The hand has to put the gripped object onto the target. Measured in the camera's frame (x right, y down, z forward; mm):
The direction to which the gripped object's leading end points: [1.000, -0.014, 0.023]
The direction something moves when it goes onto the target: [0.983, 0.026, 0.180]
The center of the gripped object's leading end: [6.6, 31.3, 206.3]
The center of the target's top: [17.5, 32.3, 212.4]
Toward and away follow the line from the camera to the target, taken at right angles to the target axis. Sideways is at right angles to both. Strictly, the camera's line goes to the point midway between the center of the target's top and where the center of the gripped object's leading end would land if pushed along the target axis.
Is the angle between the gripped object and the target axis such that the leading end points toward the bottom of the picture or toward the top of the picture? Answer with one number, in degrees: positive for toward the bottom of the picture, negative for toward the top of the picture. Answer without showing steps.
-1
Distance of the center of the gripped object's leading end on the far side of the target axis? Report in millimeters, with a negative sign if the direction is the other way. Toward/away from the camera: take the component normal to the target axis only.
-4
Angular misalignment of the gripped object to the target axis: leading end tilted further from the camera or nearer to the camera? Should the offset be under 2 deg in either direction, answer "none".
Nearer
